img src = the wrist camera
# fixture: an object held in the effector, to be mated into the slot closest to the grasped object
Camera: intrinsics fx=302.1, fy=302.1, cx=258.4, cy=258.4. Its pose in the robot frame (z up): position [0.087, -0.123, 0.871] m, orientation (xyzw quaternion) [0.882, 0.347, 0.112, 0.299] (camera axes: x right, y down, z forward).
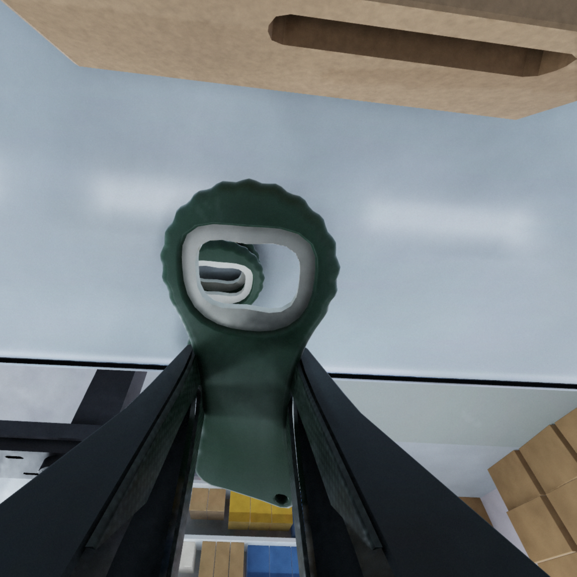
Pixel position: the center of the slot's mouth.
(419, 49)
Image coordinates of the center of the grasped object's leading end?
(247, 178)
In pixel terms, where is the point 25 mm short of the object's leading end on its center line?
(248, 278)
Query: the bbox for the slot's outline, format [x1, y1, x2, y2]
[268, 14, 576, 76]
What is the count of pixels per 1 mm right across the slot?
6.8
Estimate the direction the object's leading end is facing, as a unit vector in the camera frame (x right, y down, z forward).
[0.00, -0.94, -0.35]
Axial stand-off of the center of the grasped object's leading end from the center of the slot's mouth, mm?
20.0 mm
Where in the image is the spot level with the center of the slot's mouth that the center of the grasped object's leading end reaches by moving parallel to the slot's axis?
(255, 84)
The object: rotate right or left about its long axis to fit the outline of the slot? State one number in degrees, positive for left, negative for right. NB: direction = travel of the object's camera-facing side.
-11.5
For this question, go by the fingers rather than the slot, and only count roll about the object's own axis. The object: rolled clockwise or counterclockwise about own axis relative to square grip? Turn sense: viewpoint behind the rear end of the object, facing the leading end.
Counterclockwise
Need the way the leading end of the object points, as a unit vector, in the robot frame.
[-0.65, 0.70, -0.29]
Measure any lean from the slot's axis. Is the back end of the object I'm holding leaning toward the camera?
No.
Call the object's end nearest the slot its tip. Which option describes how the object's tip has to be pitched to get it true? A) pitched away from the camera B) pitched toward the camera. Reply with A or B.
A
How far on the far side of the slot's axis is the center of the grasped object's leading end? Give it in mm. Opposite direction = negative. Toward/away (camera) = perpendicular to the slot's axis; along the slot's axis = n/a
15.5
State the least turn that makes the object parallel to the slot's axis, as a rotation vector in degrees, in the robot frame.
[-7, -8, -5]
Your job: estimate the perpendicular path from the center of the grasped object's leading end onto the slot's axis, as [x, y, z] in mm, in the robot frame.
[14.2, 22.8, 18.4]
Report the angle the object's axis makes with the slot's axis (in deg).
11.9
